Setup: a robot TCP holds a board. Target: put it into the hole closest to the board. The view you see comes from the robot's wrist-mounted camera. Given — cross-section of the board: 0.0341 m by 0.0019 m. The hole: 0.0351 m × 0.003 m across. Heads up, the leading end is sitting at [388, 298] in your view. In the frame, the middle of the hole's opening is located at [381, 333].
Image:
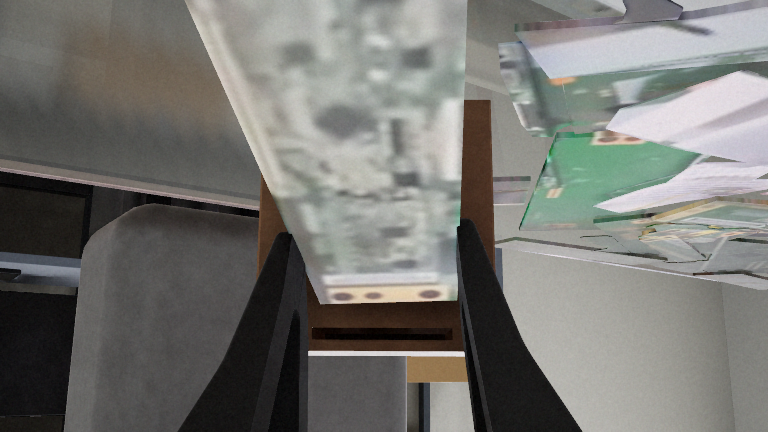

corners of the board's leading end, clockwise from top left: [320, 297], [456, 293], [457, 300], [320, 304]
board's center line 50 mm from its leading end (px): [368, 200]
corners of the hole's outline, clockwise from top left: [312, 327], [452, 328], [452, 340], [311, 339]
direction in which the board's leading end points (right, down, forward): [0.08, 0.47, 0.88]

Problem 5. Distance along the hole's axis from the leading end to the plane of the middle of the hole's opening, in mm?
Can't tell exactly from nearly end-on: roughly 0 to 18 mm. A side view would help.
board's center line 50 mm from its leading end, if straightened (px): [382, 270]
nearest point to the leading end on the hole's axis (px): [381, 333]
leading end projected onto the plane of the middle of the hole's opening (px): [388, 299]

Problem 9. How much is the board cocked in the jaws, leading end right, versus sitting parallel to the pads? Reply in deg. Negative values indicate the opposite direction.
0

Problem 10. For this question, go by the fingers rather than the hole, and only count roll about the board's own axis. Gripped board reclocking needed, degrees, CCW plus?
+2°

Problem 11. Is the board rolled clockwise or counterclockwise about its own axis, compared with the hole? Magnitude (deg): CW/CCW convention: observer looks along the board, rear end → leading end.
counterclockwise, 1°

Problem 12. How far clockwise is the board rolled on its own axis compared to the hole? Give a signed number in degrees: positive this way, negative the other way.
-1

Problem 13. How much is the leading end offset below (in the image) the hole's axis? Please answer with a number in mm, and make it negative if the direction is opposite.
-8.5

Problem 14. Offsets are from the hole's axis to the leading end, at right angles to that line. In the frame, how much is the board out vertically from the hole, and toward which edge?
8.5 mm, toward the top edge

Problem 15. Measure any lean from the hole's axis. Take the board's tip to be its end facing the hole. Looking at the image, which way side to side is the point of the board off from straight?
Right

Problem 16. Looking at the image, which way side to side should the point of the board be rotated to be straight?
Left

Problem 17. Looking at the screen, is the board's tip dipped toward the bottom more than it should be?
Yes

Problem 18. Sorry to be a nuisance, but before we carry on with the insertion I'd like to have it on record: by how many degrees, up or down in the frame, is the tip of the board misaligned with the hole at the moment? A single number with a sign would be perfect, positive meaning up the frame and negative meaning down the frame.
-16°
